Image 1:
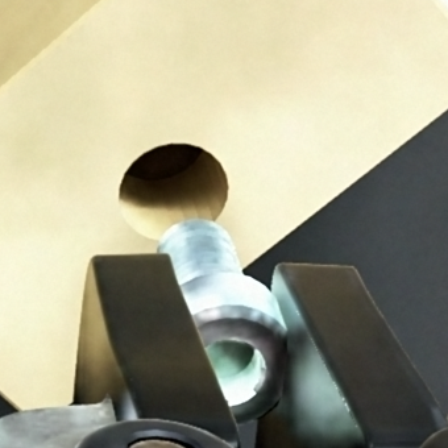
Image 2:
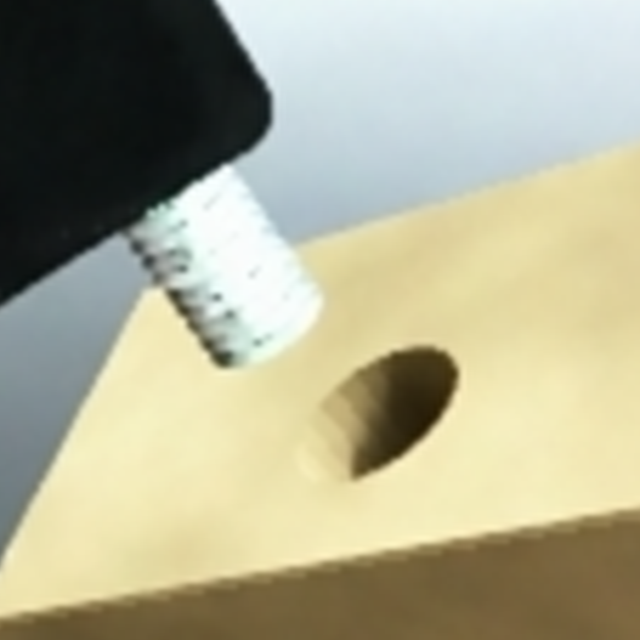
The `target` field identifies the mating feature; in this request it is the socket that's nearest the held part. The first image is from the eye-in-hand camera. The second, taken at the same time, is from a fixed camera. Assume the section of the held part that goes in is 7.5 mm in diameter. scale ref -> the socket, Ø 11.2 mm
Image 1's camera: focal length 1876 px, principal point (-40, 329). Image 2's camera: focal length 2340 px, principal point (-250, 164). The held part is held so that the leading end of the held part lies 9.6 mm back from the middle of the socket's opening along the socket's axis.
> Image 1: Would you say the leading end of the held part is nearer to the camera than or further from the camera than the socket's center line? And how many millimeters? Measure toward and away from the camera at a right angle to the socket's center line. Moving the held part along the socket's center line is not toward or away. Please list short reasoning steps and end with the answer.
Image 1: leading end at (194, 254), socket at (173, 192)
Image 2: leading end at (265, 326), socket at (376, 413)
Let g be the gap along the axis, d the offset away from image 1's camera, and s the offset to the right in image 1
s ≈ 0.3 mm
In image 1 it looks 6.3 mm out along the axis: 0.48 g + 0.88 d = 6.3
In image 2 it looks 7.8 mm out along the axis: 0.87 g - 0.19 d - 0.46 s = 7.8
Solving: g = 9.6 mm, d = 2.0 mm
Final answer: 2.0 mm further
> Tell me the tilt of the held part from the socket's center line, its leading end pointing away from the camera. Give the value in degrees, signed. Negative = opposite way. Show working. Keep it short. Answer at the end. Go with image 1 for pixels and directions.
If it were straight, the held part would be seen about 31° from end-on
It's seen about 26° from end-on
Its back end leans 31 - 26 = 5° nearer to the camera, so its leading end points further from the camera
Final answer: +5
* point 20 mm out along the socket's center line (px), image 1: (203, 293)
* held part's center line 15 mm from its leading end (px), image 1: (214, 324)
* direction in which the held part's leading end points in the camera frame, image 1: [-0.01, -0.46, 0.89]
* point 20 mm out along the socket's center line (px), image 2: (179, 176)
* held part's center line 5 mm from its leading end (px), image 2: (219, 261)
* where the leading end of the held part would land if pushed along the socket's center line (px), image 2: (358, 437)
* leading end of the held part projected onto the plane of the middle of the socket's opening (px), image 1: (180, 207)
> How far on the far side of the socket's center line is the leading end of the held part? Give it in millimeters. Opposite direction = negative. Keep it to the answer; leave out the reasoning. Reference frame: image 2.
-1.0
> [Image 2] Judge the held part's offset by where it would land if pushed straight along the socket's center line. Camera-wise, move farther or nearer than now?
Farther
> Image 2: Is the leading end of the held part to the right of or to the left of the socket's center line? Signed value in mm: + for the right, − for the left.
-1.7
